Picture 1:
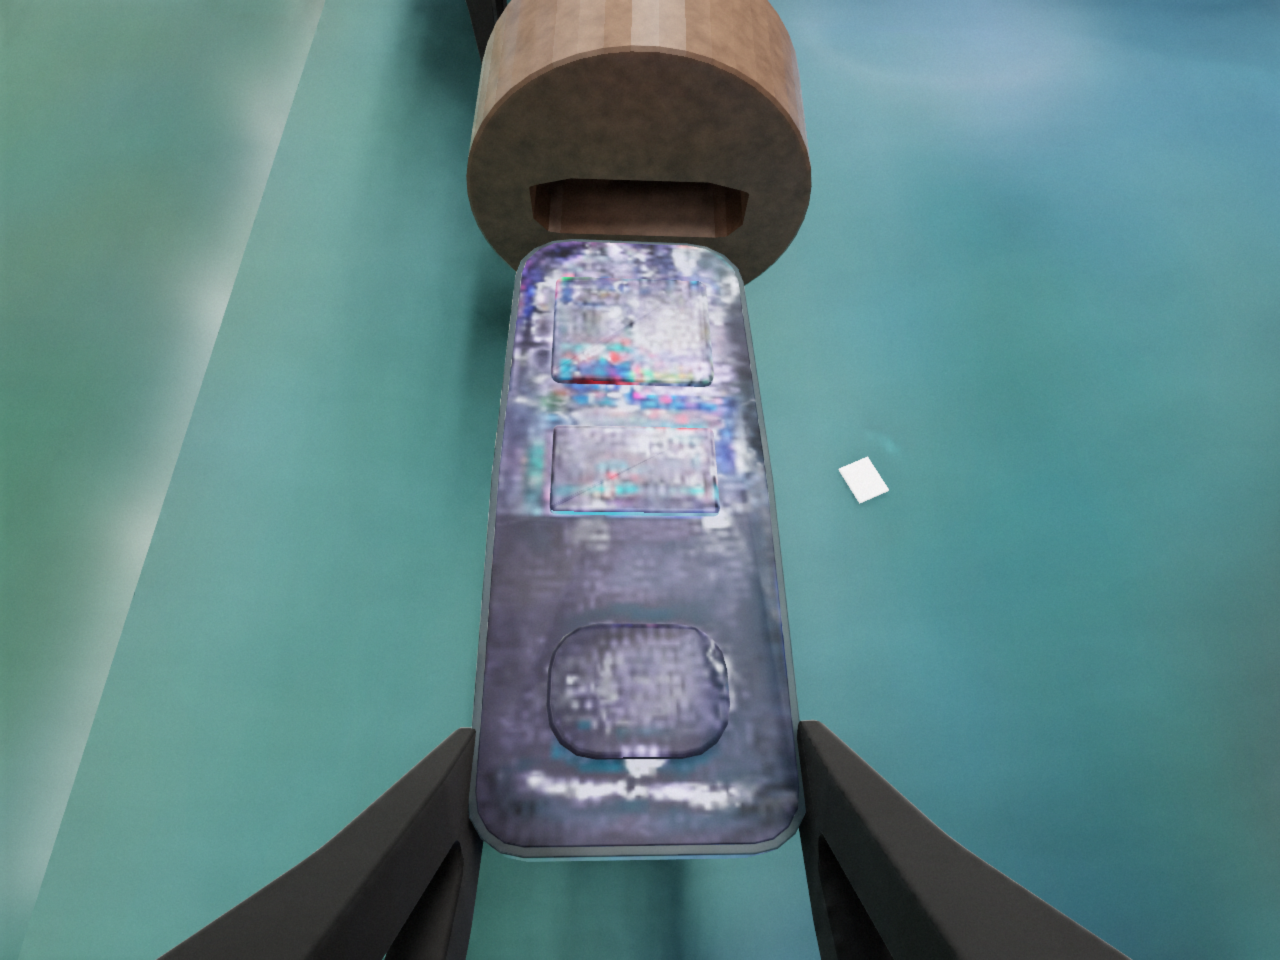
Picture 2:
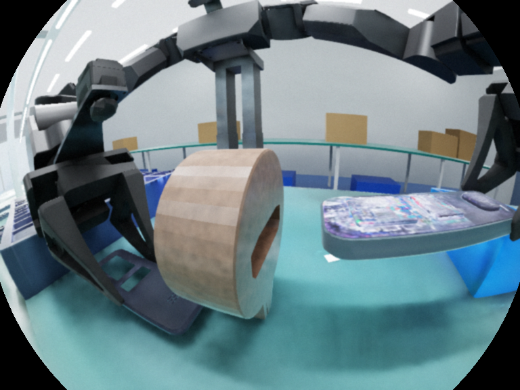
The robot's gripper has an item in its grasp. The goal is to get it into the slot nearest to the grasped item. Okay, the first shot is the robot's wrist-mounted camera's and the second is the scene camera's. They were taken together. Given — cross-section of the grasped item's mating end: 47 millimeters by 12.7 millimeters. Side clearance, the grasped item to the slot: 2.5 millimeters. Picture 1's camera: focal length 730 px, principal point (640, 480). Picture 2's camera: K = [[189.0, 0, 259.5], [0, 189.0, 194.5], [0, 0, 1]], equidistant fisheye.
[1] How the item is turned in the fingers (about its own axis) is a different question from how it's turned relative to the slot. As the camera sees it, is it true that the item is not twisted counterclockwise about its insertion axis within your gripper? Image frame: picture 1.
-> Yes
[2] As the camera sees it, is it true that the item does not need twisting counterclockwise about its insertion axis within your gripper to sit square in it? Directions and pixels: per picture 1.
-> No
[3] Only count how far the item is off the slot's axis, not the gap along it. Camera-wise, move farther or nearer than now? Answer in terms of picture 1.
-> Farther
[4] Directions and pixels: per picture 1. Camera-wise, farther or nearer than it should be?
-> Nearer
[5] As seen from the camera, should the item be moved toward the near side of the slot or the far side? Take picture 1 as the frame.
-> far
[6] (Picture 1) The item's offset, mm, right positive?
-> -2 mm
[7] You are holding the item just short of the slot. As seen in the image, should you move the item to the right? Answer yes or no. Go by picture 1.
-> Yes
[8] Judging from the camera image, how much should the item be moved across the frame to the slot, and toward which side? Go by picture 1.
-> 2 mm toward the right
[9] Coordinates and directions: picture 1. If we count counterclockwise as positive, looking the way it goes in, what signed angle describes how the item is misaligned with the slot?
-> -2°
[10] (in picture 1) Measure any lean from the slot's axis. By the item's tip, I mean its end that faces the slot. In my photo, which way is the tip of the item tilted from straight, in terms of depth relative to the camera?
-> Away from the camera
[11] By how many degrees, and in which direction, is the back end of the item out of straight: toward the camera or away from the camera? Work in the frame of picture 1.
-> 6°, toward the camera
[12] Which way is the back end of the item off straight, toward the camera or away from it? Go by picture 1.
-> Toward the camera, by 6°.
